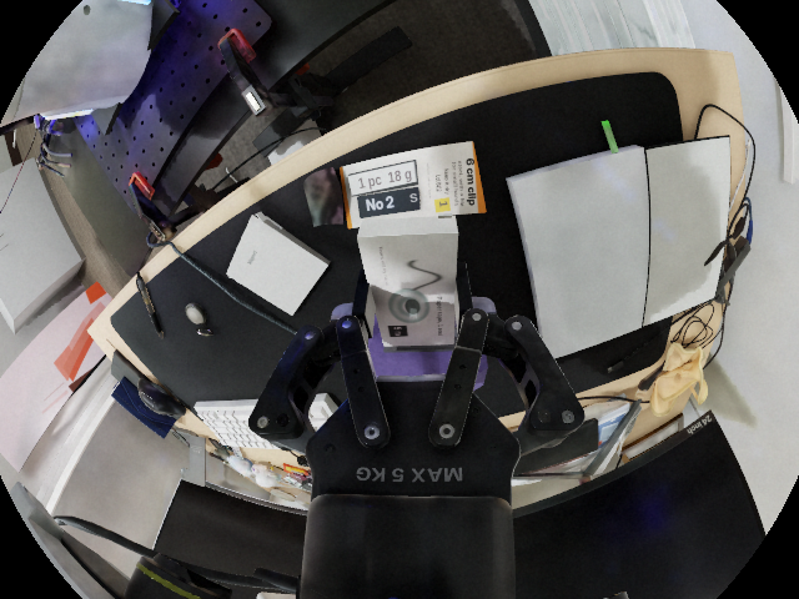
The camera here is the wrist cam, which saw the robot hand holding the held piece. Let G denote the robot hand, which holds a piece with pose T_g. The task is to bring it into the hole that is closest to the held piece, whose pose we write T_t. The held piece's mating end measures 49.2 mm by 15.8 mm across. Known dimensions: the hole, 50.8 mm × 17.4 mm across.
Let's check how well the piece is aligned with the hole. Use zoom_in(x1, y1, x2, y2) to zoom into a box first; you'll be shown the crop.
zoom_in(320, 180, 510, 370)
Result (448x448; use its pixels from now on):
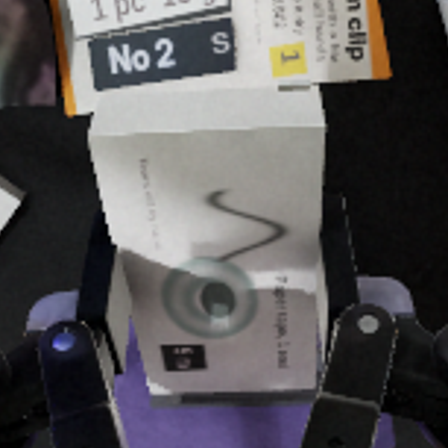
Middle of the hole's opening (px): x=249, y=378
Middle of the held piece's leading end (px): x=232, y=371
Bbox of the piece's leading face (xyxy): [150, 347, 315, 394]
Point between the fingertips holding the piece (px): x=220, y=221
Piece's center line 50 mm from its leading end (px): x=222, y=253
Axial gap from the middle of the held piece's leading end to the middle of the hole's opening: 7 mm
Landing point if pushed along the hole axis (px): x=234, y=384
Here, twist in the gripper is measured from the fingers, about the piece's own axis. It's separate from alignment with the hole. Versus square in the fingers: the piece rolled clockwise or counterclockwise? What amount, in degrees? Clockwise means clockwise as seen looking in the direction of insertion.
0 degrees
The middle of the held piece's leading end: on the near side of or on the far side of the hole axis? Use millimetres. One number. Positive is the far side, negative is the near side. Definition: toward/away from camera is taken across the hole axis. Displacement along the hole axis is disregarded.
-2
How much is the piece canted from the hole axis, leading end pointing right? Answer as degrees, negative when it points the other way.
-1
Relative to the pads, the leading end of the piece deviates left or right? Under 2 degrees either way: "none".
none
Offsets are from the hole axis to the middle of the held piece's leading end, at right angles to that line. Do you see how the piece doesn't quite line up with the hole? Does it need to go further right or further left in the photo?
It needs to go further right.
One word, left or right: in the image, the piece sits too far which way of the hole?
left
